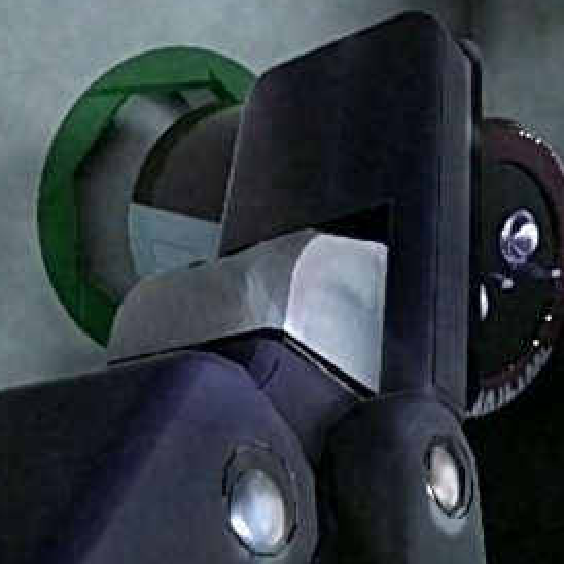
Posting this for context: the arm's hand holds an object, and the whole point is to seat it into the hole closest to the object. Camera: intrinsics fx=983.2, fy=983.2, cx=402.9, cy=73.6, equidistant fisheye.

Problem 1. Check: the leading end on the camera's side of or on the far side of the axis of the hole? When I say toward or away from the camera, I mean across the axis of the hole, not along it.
Far side

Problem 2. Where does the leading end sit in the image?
(222,214)

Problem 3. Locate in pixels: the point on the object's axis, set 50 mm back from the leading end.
(528,277)

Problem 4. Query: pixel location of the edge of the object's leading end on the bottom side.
(200,326)

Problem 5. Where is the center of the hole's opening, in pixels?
(182,207)

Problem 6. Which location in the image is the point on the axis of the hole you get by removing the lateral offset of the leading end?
(211,213)

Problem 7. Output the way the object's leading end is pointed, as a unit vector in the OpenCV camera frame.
[-0.72, -0.02, 0.70]

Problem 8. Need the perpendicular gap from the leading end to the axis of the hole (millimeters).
2 mm
